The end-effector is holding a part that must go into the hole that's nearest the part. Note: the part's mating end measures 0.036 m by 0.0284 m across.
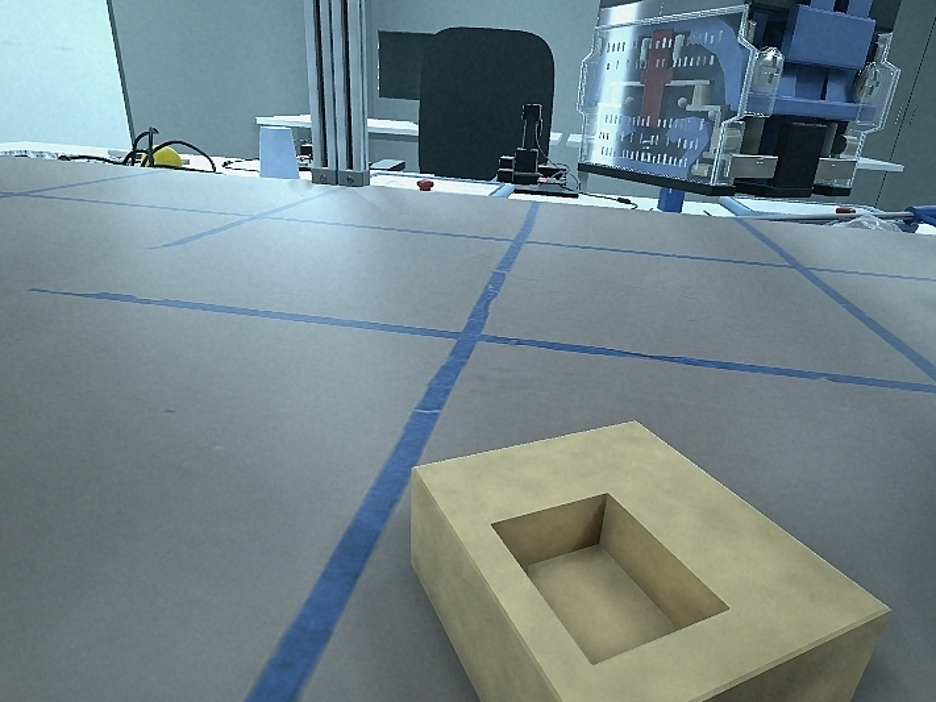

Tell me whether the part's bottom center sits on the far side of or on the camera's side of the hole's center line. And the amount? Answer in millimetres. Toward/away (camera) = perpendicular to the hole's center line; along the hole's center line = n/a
far side, 9 mm

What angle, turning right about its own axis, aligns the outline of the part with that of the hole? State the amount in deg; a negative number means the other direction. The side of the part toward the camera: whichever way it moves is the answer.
0

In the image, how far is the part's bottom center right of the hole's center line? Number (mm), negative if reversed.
5

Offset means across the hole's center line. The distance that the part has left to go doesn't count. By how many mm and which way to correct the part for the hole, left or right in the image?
5 mm left

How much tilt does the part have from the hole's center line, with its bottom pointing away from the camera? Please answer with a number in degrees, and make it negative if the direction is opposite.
-1
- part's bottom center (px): (703, 183)
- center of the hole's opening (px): (601, 563)
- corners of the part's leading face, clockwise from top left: (572, 170), (694, 173), (857, 198), (717, 199)
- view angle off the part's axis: 86°
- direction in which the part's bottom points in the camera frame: [-0.06, 0.91, 0.40]
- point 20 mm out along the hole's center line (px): (616, 480)
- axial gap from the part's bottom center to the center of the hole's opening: 73 mm
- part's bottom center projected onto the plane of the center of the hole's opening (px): (632, 541)
